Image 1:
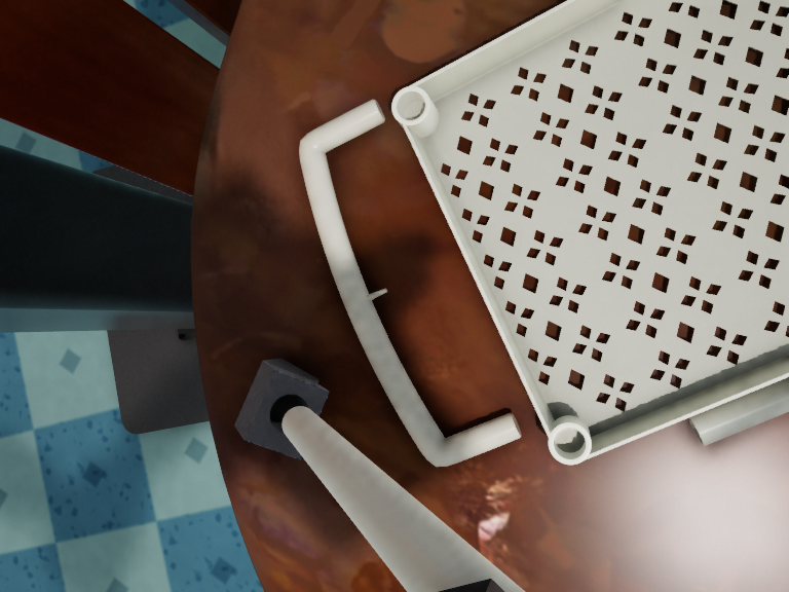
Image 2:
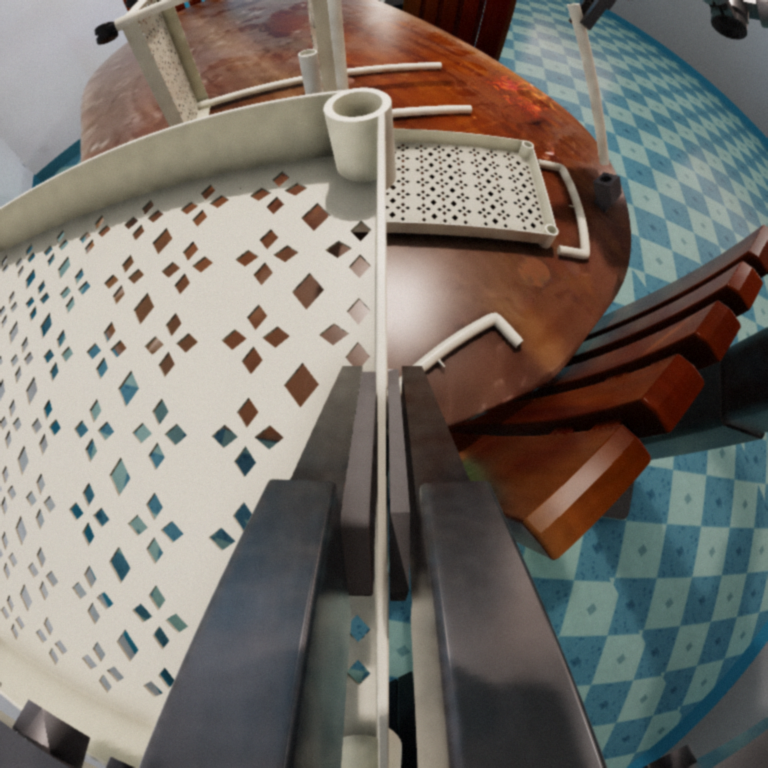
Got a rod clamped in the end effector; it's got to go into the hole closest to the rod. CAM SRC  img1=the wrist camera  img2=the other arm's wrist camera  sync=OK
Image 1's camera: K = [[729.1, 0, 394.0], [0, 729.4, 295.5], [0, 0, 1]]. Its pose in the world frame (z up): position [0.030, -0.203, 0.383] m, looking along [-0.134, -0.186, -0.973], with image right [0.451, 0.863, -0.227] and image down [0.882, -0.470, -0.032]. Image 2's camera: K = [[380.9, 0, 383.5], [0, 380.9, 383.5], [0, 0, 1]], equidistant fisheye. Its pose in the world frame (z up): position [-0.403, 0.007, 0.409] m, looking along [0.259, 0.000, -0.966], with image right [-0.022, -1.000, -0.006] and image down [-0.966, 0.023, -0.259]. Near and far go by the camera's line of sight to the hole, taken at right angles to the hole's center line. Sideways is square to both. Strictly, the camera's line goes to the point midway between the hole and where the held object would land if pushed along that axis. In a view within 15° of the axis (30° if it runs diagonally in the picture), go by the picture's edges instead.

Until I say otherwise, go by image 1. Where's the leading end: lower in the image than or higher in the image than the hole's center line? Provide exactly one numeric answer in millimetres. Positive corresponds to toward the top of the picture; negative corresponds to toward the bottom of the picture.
2.4
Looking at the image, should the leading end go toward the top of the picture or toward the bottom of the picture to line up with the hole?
down
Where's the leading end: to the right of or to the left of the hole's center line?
left
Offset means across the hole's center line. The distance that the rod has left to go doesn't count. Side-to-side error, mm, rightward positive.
-2.2 mm
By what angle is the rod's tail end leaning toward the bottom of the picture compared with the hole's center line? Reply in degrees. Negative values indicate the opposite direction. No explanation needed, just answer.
-4
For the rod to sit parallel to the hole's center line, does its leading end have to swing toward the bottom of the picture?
no
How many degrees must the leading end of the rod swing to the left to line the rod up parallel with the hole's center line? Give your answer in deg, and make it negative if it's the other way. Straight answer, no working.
4
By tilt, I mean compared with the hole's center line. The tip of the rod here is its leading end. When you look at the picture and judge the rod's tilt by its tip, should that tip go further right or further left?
The tip should go further left.
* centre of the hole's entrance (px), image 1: [289, 414]
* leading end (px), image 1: [299, 423]
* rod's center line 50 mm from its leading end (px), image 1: [320, 445]
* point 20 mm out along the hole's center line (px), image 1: [299, 423]
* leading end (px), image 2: [604, 162]
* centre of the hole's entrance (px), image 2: [605, 178]
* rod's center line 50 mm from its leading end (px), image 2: [600, 134]
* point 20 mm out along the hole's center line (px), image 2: [604, 167]
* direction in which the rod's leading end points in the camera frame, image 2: [0.44, 0.46, 0.77]
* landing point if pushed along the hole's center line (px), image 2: [607, 179]
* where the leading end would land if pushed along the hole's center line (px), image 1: [285, 409]
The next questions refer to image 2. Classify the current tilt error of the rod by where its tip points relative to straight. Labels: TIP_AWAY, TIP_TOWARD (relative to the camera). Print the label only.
TIP_AWAY
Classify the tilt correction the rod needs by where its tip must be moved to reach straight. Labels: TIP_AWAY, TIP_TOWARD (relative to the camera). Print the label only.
TIP_TOWARD
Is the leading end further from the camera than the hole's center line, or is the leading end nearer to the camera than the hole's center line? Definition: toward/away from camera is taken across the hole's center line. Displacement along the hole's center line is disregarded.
nearer
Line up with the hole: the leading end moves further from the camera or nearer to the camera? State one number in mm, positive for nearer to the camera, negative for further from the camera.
-2.7
